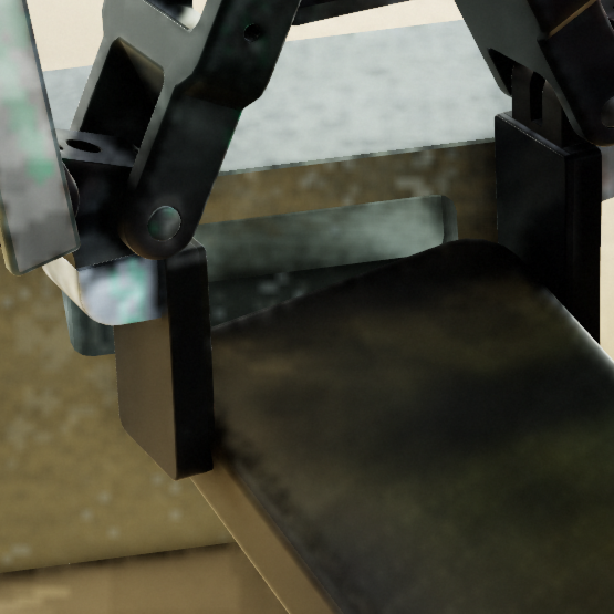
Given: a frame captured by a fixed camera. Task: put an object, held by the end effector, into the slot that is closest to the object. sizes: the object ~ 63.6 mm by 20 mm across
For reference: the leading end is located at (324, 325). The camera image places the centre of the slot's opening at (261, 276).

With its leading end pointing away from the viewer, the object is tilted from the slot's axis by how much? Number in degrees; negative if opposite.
-7

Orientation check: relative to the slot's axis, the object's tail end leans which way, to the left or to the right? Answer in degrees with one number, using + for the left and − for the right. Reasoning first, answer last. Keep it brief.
Leading end at (324, 325)
50 mm back along its center line: (480, 514)
If it were straight, that would be at (369, 520)
The difference has a component of 111.2 px to the right
At about 6.81 px/mm, that's 111.2 / 6.81 = 16.3 mm
Its tail end leans asin(16.3 / 50) = 19° that way, so its leading end points to the left
Answer: -19

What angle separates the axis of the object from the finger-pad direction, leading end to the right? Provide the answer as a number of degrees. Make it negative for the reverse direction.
0

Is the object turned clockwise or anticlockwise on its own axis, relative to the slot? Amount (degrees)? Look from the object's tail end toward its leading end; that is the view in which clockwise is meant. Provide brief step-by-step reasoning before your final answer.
Across its leading end, its midline runs from (173, 379) to (470, 274)
Matched to the slot, that would run from (173, 380) to (470, 272)
So it's rolled about 1° clockwise
Answer: 1 deg clockwise

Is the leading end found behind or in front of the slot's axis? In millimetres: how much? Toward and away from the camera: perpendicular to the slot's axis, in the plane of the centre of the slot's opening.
1.7 mm behind

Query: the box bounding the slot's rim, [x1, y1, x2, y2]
[53, 191, 462, 359]

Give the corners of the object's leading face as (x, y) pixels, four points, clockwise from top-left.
(169, 332), (470, 227), (469, 316), (177, 422)

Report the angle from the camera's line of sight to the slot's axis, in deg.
34

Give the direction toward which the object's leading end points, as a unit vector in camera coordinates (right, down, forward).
[-0.44, -0.52, 0.73]

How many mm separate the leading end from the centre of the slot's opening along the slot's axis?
15.3 mm
